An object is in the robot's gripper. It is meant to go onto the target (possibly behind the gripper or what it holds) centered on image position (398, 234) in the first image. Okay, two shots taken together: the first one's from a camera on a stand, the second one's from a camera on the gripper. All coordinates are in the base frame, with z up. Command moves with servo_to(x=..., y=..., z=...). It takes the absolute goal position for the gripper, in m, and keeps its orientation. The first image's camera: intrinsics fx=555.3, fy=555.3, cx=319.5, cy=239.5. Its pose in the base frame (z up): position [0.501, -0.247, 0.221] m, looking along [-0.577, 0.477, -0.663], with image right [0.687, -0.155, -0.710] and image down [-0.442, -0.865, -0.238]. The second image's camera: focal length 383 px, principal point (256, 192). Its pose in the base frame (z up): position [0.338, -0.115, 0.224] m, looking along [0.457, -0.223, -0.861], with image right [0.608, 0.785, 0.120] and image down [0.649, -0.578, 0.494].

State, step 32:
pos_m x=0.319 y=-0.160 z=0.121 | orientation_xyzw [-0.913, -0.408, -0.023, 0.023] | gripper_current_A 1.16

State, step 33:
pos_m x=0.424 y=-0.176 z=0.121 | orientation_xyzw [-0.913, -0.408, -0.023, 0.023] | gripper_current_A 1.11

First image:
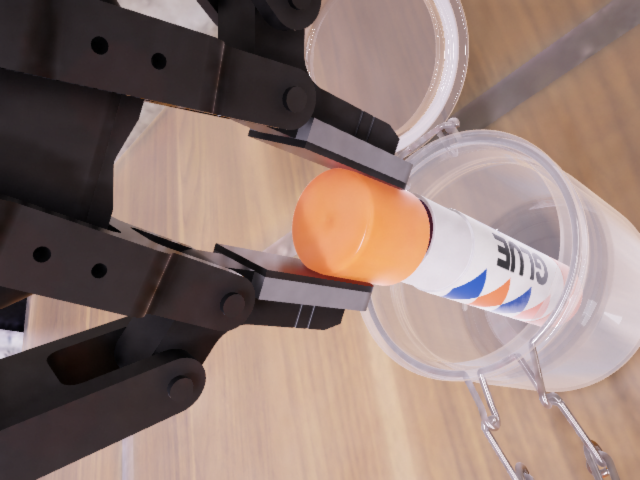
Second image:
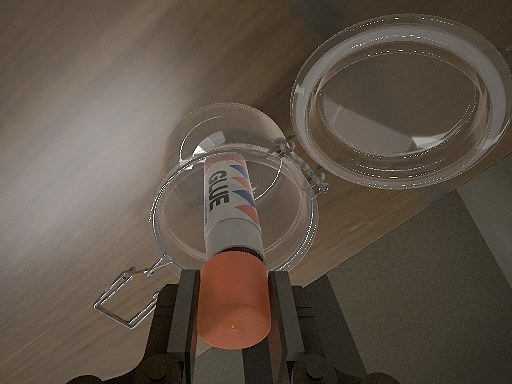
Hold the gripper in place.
servo_to(x=0.424, y=-0.176, z=0.121)

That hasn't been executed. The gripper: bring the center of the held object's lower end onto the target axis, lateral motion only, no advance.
servo_to(x=0.425, y=-0.175, z=0.121)

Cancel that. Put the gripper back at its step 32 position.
servo_to(x=0.319, y=-0.160, z=0.121)
